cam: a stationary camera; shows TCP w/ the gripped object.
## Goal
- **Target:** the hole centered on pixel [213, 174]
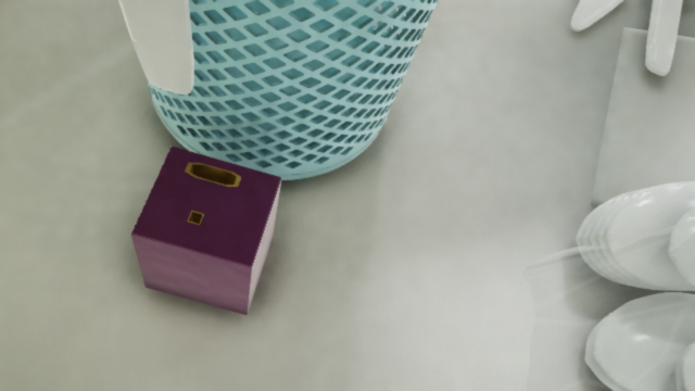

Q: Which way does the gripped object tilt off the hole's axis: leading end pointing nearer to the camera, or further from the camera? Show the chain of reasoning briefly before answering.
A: If it were straight, the gripped object would be seen about 39° from end-on
It's seen about 29° from end-on
Its top leans 39 - 29 = 10° nearer to the camera, so its leading end points further from the camera
=> further
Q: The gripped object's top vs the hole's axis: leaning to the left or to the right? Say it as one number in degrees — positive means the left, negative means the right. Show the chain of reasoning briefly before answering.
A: Leading end at (172, 88)
20 mm back along its center line: (159, 33)
If it were straight, that would be at (165, 18)
The difference has a component of 6.5 px to the left
At about 5.79 px/mm, that's 6.5 / 5.79 = 1.1 mm
Its top leans asin(1.1 / 20) = 3° that way, so its leading end points to the right
=> 3
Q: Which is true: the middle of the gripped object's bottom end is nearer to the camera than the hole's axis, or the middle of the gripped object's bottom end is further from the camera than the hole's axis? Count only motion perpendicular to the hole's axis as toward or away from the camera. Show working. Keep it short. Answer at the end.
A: Leading end at (172, 88), hole at (213, 174)
Gap along the axis ≈ 32.7 mm
Pushed straight in, it lands at (180, 170)
Its miss has a component of 5.2 px further from the camera
Scale that way ≈ 3.4 px/mm
Offset = 5.2 / 3.4 = 1.5 mm
=> further
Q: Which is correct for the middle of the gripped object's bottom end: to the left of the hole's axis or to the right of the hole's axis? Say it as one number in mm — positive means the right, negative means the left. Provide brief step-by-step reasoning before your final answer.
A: Leading end at (172, 88), hole at (213, 174)
Gap along the axis ≈ 32.7 mm
Pushed straight in, it lands at (180, 170)
Its miss has a component of 32.3 px to the left
Scale that way ≈ 4.08 px/mm
Offset = 32.3 / 4.08 = 7.9 mm
=> -7.9
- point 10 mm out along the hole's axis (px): (212, 152)
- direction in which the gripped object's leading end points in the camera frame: [-0.14, 0.33, 0.93]
